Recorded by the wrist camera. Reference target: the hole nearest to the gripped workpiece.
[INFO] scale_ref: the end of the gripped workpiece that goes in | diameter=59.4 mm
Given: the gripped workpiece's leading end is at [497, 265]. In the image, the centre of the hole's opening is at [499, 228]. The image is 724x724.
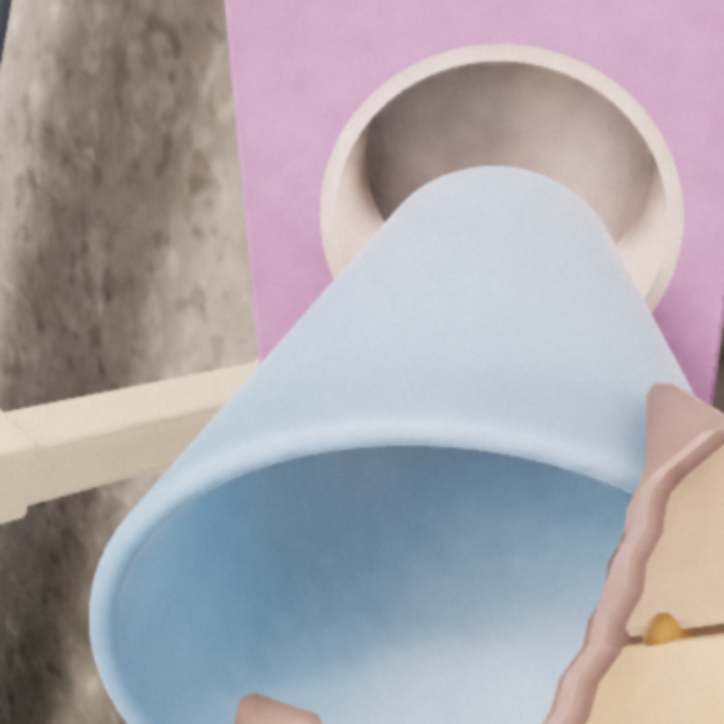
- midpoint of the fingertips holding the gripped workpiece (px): [447, 574]
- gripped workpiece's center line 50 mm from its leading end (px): [473, 451]
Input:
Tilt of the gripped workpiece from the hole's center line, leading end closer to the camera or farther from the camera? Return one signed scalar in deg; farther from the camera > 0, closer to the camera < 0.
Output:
-9.5
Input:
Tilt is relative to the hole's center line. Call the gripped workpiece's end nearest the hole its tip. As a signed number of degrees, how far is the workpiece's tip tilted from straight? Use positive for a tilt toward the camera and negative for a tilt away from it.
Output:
+9.5°
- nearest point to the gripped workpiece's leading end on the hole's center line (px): [498, 239]
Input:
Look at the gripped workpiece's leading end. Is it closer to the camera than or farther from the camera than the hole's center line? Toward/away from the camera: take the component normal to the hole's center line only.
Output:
farther
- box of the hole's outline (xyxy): [335, 60, 667, 374]
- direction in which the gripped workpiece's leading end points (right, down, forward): [0.10, -0.61, 0.78]
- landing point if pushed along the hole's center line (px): [498, 254]
